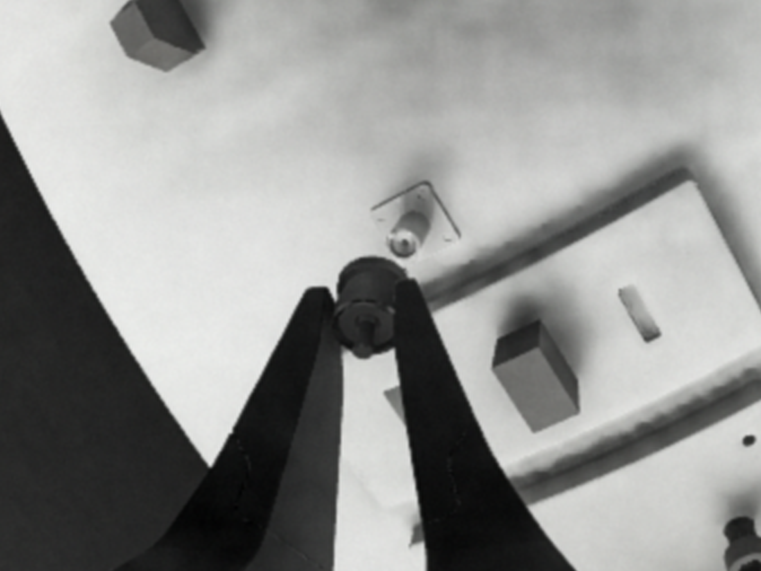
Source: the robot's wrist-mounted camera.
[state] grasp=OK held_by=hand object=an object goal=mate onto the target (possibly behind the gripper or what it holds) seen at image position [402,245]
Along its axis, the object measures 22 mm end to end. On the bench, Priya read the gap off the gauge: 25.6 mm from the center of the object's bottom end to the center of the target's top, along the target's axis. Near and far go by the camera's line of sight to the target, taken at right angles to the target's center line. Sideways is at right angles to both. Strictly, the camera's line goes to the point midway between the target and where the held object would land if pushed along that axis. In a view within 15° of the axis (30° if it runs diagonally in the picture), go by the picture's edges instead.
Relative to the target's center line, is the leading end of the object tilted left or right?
left
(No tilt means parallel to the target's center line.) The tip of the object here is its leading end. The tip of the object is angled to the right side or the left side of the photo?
It is angled to the left side.
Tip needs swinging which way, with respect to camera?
Away from the camera.
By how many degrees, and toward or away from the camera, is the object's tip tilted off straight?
7 degrees, toward the camera.
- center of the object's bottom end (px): (374, 284)
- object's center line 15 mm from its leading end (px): (366, 329)
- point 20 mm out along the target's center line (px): (384, 276)
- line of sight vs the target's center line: 22°
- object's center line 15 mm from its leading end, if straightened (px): (356, 314)
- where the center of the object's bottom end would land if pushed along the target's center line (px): (399, 244)
